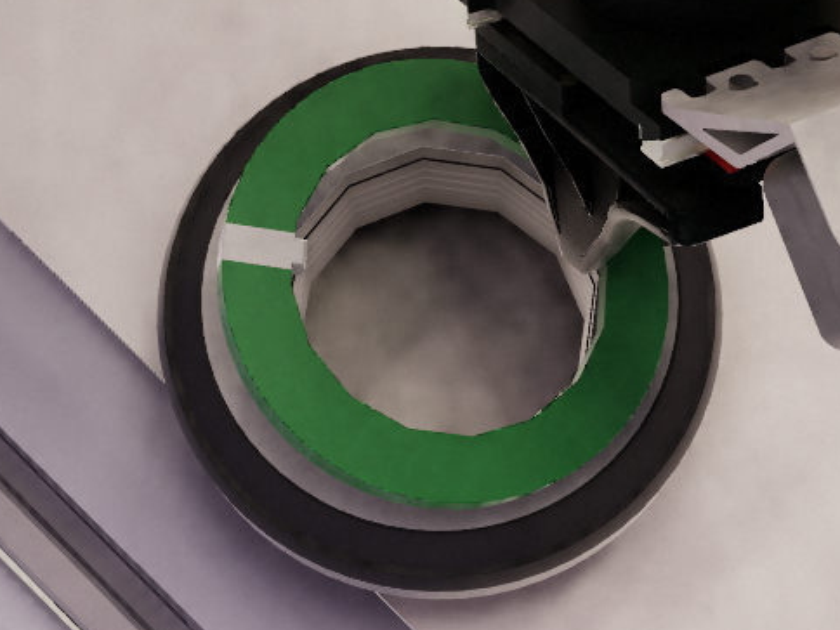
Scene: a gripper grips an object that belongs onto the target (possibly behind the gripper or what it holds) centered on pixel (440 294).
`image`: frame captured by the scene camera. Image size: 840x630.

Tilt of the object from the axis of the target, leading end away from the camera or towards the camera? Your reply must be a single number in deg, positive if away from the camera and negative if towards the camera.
1
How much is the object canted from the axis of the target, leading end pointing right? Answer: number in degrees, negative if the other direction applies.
-14
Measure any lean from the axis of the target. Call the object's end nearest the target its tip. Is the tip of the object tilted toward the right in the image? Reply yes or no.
no
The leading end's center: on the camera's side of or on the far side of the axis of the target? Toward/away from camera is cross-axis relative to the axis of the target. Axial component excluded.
camera's side
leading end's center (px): (443, 286)
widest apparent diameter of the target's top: 491 px
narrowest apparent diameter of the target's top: 469 px
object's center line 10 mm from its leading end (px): (451, 276)
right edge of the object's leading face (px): (654, 294)
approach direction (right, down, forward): [-0.03, 0.23, 0.97]
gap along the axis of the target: 18 mm
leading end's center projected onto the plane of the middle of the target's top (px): (443, 304)
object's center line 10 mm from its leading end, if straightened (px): (442, 275)
